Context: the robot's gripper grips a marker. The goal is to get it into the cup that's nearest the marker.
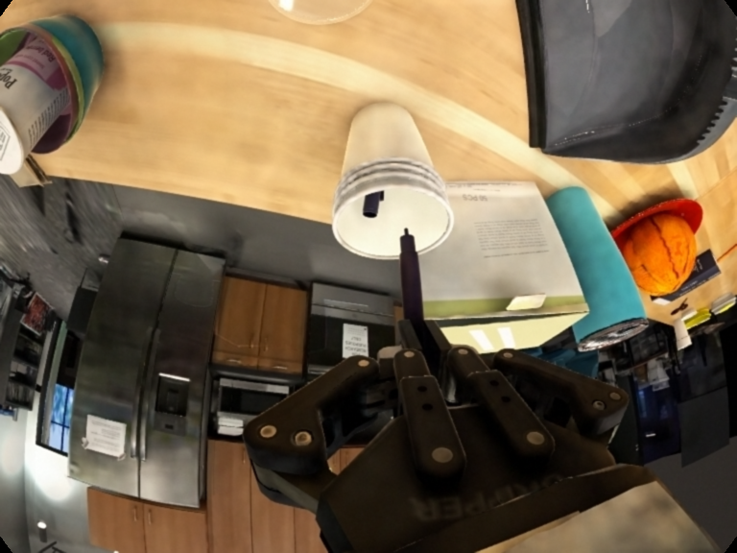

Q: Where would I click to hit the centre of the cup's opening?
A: (393, 228)

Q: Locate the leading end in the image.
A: (406, 228)

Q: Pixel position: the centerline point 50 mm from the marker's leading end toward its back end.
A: (412, 303)

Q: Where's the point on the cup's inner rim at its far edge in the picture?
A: (397, 258)

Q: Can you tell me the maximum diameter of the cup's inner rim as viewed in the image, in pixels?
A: 112 px

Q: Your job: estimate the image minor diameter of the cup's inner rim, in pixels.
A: 68 px

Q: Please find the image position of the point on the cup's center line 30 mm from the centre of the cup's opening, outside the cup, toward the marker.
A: (397, 269)

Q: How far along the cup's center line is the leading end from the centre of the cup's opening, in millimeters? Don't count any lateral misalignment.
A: 3.4 mm

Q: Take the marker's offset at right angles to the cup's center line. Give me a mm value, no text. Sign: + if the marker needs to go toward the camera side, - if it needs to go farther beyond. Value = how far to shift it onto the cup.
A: -4.1

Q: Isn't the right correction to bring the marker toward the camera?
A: No

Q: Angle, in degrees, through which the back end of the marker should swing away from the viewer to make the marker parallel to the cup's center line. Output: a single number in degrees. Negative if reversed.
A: -4

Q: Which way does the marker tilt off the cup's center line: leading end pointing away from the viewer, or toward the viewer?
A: Toward

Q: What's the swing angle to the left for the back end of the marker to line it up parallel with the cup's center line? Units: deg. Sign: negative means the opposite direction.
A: -1

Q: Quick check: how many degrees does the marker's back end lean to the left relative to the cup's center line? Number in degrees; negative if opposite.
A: +1
